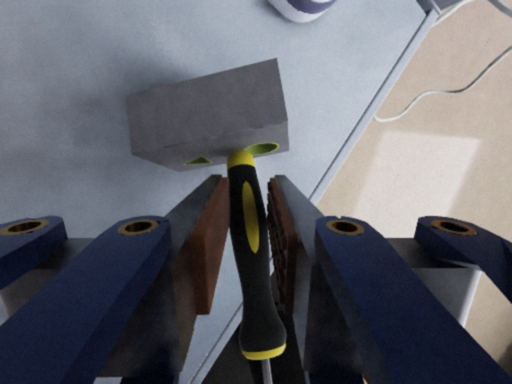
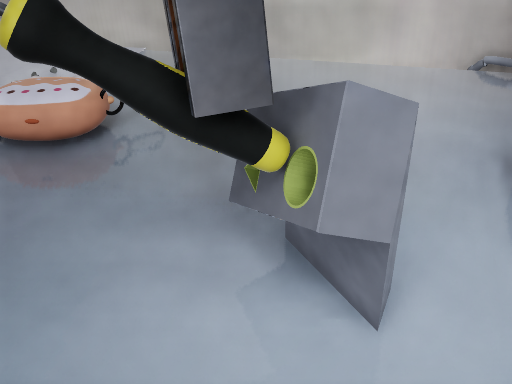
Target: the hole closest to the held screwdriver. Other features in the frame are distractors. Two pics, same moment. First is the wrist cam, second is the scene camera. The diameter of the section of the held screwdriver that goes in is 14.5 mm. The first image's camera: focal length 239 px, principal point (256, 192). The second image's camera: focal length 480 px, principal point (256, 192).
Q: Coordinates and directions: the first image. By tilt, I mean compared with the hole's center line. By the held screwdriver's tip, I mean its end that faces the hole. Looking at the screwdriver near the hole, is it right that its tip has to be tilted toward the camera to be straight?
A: Yes
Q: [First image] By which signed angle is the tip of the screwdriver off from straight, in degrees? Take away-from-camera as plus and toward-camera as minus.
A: +14°
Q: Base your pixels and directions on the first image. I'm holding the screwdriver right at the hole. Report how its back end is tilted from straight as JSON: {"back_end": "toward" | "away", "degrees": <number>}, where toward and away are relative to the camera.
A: {"back_end": "toward", "degrees": 14}
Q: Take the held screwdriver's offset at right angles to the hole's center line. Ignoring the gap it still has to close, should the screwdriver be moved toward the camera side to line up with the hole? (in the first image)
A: No
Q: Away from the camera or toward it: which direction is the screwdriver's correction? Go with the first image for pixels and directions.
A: Away from the camera.
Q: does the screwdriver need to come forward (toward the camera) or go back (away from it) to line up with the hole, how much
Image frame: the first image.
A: back, 3.8 mm
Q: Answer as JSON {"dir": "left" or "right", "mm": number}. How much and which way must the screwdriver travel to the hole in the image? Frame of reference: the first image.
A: {"dir": "right", "mm": 10.7}
